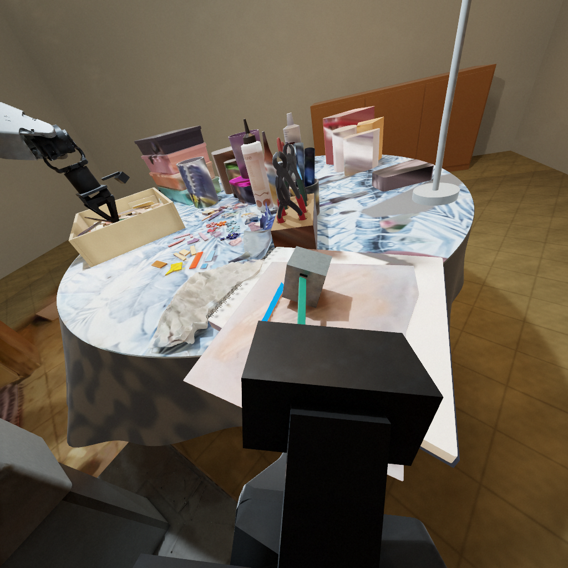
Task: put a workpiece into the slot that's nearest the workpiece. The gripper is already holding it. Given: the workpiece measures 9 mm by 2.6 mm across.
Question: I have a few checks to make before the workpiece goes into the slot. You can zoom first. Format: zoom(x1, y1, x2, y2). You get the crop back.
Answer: zoom(250, 220, 350, 320)
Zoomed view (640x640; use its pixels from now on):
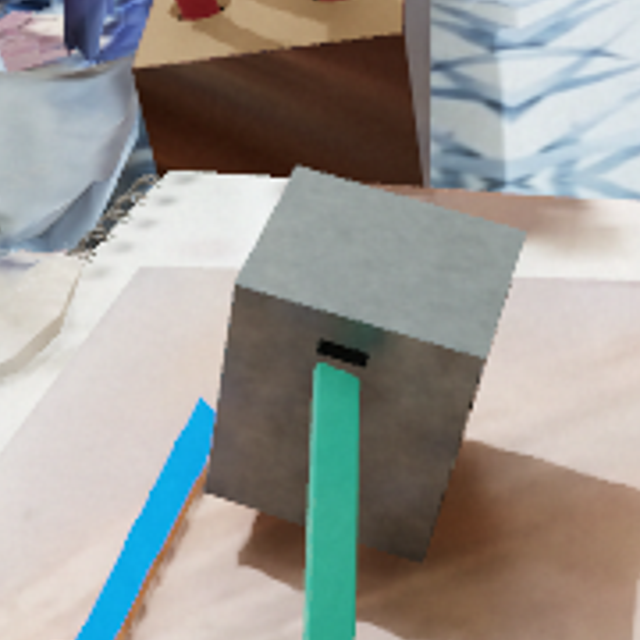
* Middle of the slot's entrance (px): (342,353)
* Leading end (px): (336,372)
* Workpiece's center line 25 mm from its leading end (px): (334,461)
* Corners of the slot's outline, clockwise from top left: (318,338), (369,353), (365,368), (315,353)
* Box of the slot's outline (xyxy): [315, 338, 369, 368]
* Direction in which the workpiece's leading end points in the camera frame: [0.08, -0.66, 0.75]
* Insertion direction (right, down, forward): [0.32, -0.64, 0.70]
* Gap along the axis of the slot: 3.8 mm
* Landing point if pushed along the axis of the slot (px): (341,360)
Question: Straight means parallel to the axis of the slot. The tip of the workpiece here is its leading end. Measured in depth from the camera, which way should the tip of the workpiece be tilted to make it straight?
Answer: Toward the camera
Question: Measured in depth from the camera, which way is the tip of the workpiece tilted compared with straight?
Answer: Away from the camera
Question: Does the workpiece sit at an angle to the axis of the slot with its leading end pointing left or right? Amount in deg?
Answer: Left, 14°
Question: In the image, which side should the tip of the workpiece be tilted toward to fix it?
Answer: Right
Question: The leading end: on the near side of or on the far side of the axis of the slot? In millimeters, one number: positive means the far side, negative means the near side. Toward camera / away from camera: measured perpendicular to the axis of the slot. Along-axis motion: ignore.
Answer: 1.8
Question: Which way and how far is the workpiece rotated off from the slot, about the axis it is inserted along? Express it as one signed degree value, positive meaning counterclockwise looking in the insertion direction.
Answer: -15°
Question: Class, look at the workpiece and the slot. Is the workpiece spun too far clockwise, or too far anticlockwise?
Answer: clockwise
